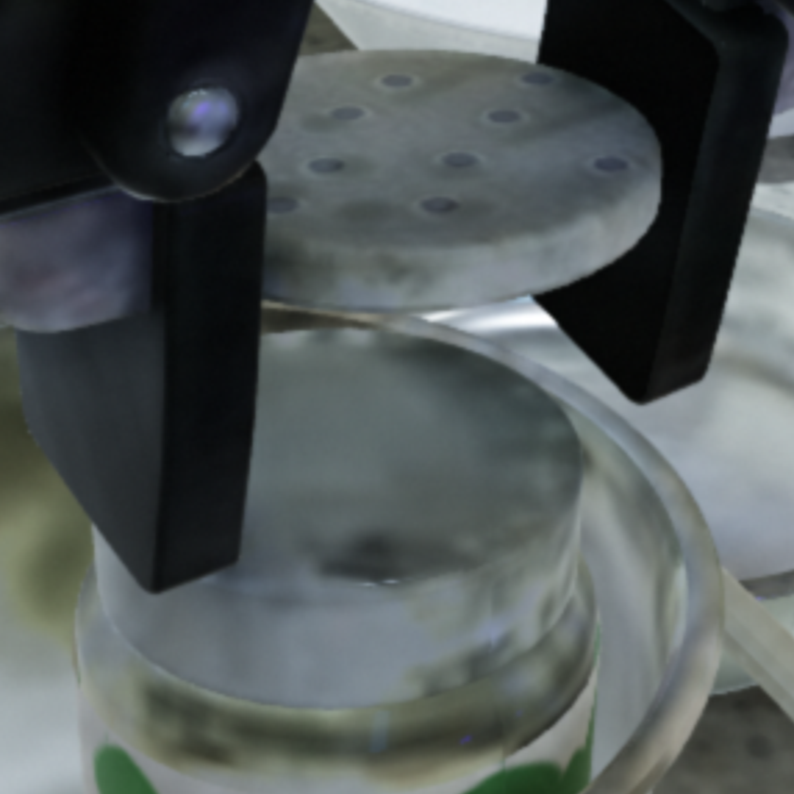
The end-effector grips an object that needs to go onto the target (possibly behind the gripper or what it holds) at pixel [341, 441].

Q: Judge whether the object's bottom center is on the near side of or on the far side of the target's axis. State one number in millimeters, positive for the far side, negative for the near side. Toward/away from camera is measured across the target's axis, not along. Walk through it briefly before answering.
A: Bottom at [402, 198], target at [341, 441]
Gap along the axis ≈ 26.0 mm
Pushed straight on, it lands at [397, 485]
Its miss has a component of 43.8 px to the near side
Scale that way ≈ 6.61 px/mm
Offset = 43.8 / 6.61 = 6.6 mm
Answer: -6.6
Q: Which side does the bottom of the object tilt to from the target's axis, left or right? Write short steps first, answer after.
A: Bottom at [402, 198]
10 mm back along its center line: [398, 74]
If it were straight, that would be at [404, 75]
The difference has a component of 6.1 px left
At about 13.84 px/mm, that's 6.1 / 13.84 = 0.4 mm
Its back end leans asin(0.4 / 10) = 2° that way, so its bottom points right
Answer: right
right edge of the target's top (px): [585, 441]
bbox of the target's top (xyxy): [88, 322, 583, 587]
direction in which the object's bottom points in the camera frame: [-0.05, 0.87, 0.49]
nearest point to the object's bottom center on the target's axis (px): [341, 160]
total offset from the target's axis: 8.1 mm
